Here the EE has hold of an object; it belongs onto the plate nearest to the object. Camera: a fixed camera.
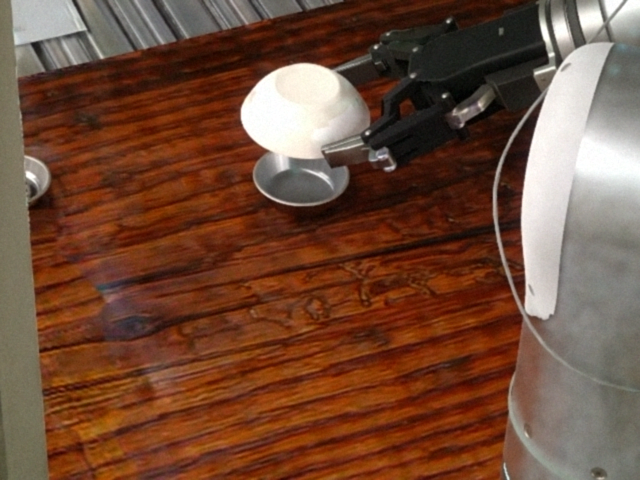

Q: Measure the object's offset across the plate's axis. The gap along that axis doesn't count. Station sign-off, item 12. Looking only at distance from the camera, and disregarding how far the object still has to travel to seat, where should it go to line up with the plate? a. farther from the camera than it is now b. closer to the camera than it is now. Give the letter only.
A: b
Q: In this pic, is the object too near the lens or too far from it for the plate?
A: Too far
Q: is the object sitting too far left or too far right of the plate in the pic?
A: too far right
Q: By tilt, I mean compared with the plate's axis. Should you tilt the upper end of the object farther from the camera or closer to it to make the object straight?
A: farther
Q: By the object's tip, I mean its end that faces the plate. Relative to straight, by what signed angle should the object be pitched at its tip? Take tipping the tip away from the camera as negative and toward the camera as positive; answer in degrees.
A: +3°
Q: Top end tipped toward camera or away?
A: toward
